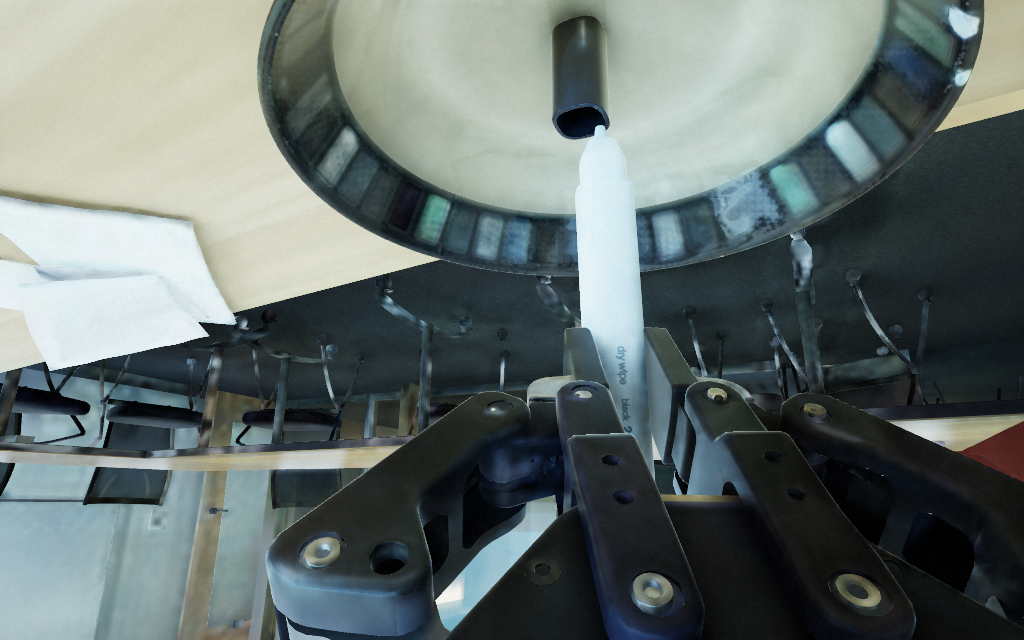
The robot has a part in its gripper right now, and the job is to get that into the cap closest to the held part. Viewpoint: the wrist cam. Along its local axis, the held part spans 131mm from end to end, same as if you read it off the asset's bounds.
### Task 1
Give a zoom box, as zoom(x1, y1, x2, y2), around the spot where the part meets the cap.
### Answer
zoom(500, 70, 680, 250)
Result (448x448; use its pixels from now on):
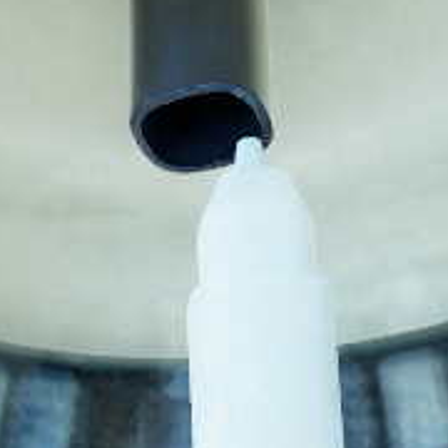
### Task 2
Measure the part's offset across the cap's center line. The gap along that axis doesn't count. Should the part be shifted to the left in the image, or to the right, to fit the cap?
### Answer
It should be shifted to the left.
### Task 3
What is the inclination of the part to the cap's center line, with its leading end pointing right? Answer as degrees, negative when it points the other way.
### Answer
-1
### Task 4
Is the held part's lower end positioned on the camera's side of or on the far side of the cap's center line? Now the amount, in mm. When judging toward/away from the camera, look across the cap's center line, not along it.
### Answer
far side, 2.6 mm
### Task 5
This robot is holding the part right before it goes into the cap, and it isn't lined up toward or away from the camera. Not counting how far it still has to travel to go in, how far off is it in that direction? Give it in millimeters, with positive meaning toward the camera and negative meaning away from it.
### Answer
-2.6 mm
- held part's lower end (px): (248, 141)
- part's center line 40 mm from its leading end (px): (265, 412)
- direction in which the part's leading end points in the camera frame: [0.00, -0.95, 0.32]
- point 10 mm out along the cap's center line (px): (204, 196)
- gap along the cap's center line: 0.4 mm
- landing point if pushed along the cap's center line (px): (248, 138)
